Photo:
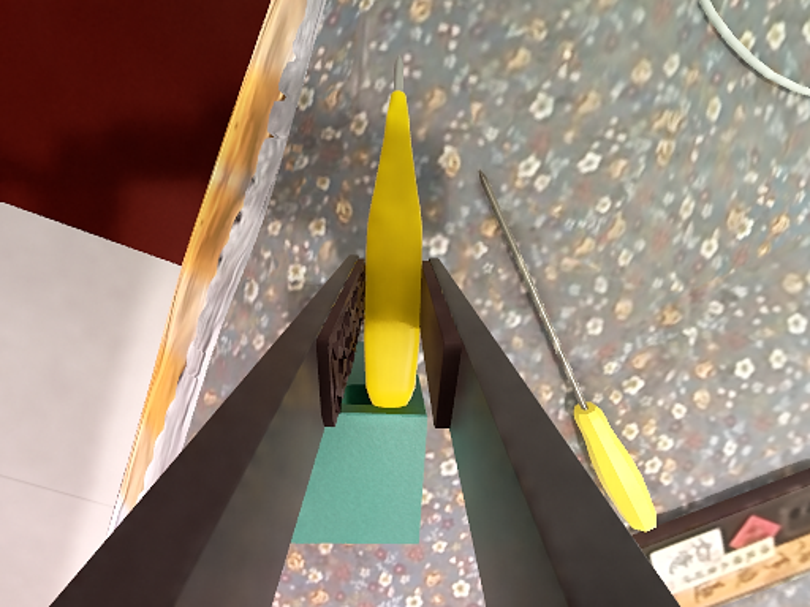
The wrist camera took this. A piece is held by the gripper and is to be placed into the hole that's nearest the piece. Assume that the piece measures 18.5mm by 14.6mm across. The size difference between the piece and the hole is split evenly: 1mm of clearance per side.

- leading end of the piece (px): [390, 400]
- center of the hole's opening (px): [369, 394]
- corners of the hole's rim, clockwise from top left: [346, 384], [396, 385], [396, 405], [339, 404]
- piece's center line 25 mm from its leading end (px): [391, 331]
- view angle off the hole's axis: 64°
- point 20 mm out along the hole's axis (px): [371, 344]
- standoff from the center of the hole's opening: 2.2 mm
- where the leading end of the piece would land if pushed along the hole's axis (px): [389, 406]
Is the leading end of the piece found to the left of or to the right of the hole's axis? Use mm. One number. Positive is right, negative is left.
7.5
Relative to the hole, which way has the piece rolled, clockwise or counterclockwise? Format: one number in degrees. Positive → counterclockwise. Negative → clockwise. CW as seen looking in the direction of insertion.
1
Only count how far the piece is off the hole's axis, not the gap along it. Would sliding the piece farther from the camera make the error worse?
No
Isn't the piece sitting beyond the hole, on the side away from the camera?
No
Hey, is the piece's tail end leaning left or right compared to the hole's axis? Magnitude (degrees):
1° left
